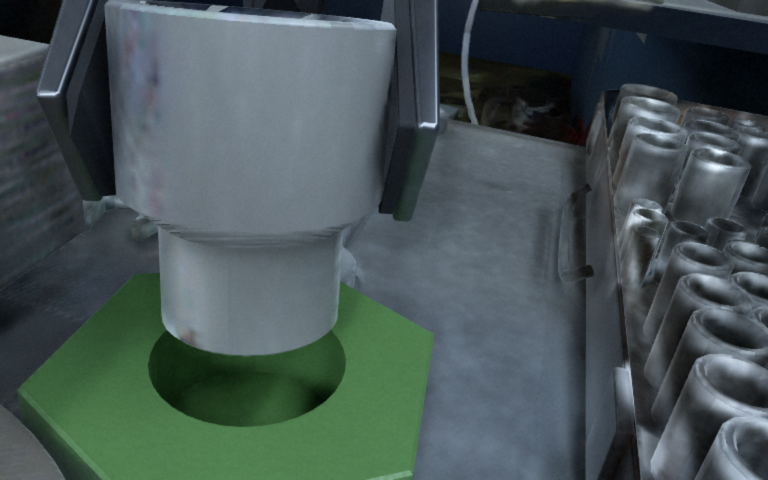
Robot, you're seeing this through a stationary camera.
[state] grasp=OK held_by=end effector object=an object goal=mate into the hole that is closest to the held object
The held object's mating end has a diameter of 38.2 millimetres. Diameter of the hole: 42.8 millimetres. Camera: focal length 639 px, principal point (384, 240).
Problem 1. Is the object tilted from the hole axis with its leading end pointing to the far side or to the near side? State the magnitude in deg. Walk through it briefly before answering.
If it were straight, the object would be seen about 55° from end-on
It's seen about 63° from end-on
Its rear end leans 63 - 55 = 8° to the far side, so its leading end points to the near side
Answer: 8° to the near side
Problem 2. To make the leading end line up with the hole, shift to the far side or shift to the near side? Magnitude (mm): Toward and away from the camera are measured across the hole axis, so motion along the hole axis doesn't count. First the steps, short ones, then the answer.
Leading end at (252, 313), hole at (250, 356)
Gap along the axis ≈ 8.3 mm
Pushed straight in, it lands at (251, 343)
Its miss has a component of 12.9 px to the far side
Scale that way ≈ 2.77 px/mm
Offset = 12.9 / 2.77 = 4.7 mm
Answer: 4.7 mm to the near side
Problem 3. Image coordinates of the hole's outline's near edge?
(247, 426)
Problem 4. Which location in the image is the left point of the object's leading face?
(162, 314)
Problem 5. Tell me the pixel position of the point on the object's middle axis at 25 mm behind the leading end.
(253, 207)
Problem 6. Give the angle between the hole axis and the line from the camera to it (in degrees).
51
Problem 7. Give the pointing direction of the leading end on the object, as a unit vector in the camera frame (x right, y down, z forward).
[-0.09, 0.93, 0.35]
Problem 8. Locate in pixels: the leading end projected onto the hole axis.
(251, 326)
